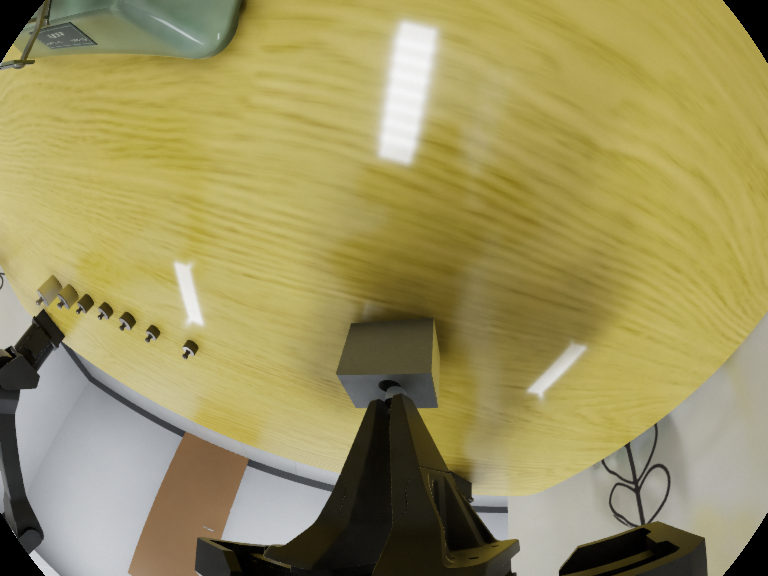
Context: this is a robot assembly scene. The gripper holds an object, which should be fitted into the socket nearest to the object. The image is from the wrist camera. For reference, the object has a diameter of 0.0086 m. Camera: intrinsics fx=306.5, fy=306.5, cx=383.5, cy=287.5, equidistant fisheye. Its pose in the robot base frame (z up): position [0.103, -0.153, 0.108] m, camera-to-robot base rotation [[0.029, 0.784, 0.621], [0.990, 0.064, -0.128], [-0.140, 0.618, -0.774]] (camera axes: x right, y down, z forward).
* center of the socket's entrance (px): (389, 386)
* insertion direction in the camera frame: [0.14, -0.62, 0.77]
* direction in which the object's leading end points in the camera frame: [0.18, -0.50, 0.85]
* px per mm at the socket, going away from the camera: 1.2
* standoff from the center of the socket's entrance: 1.9 mm
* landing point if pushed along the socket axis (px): (397, 388)
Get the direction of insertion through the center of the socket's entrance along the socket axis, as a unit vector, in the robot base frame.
[0.00, 0.00, -1.00]
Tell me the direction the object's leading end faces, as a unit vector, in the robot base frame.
[0.14, 0.04, -0.99]
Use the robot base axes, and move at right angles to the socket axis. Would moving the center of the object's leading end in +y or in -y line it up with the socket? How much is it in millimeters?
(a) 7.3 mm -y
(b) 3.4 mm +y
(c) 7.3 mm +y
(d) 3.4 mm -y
d
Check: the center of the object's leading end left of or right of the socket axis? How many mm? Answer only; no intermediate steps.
right, 3.4 mm
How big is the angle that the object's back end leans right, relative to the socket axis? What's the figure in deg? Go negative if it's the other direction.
-2.7
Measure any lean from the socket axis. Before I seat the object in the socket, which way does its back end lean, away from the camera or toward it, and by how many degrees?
Toward the camera, by 7.6 degrees.
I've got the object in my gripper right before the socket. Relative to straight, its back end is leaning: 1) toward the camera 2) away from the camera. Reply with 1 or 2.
1
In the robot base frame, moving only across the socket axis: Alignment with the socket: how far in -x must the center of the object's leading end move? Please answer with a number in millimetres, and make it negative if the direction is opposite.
1.0
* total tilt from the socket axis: 8.1°
